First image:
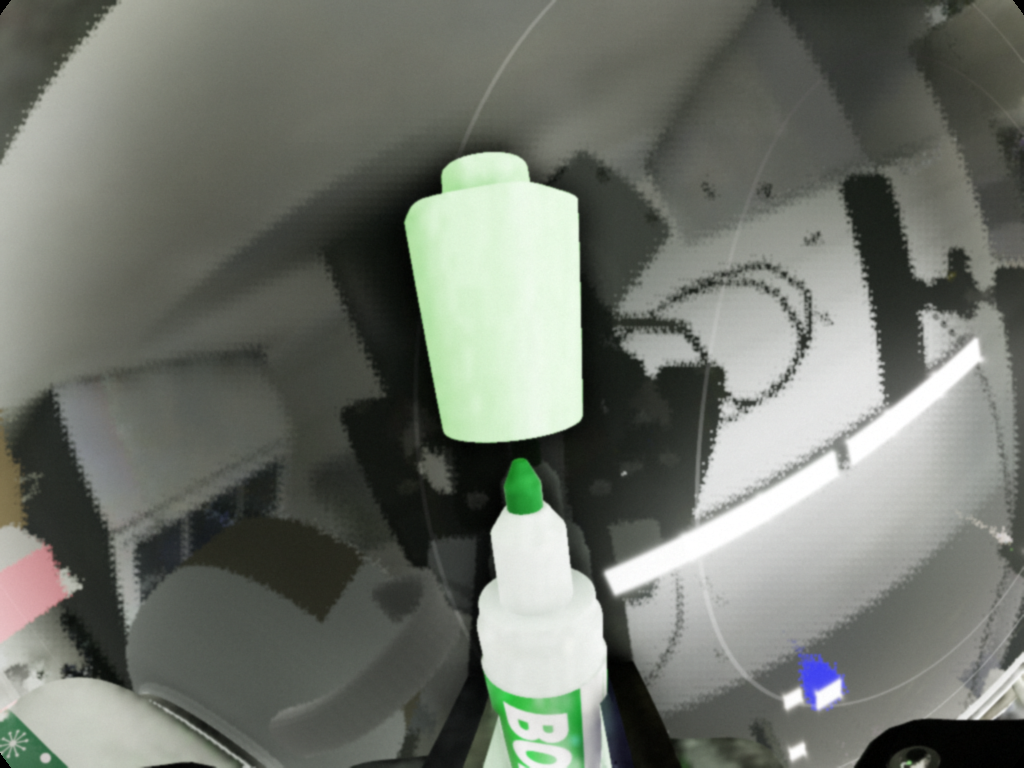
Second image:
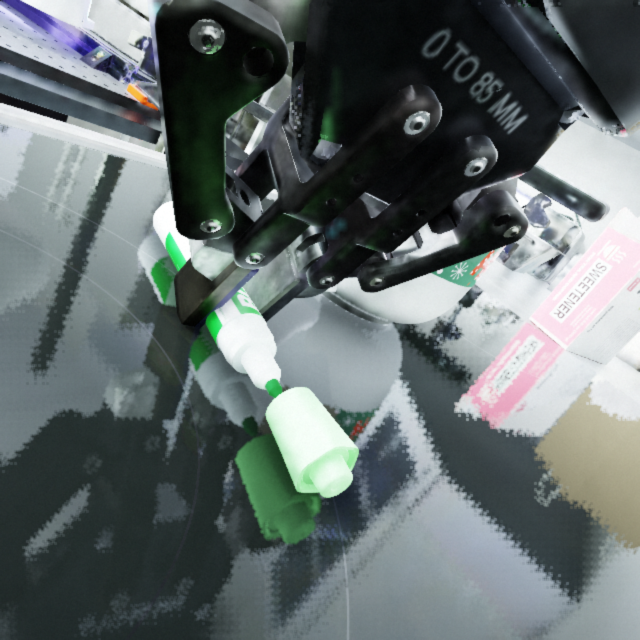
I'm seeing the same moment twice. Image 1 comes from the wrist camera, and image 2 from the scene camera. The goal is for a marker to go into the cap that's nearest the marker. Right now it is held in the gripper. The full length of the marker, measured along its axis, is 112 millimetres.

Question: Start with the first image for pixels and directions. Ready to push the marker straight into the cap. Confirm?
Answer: Yes. It's lined up and straight, so push it straight in.
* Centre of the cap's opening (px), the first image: (512, 421)
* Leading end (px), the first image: (519, 459)
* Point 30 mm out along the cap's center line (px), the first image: (537, 634)
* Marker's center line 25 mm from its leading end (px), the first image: (540, 627)
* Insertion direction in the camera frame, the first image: [-0.11, -0.98, -0.15]
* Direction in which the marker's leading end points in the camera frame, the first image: [-0.12, -0.98, -0.14]
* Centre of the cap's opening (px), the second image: (289, 406)
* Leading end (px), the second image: (279, 398)
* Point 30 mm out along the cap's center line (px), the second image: (250, 341)
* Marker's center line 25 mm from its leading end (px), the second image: (248, 344)
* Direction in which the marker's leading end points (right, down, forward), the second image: [0.47, 0.60, -0.64]
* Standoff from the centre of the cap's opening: 4.9 mm
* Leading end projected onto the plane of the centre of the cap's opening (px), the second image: (286, 410)
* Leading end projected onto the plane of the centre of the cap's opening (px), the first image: (514, 418)
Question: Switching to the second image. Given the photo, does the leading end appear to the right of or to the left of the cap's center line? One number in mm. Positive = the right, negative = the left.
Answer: -1.3
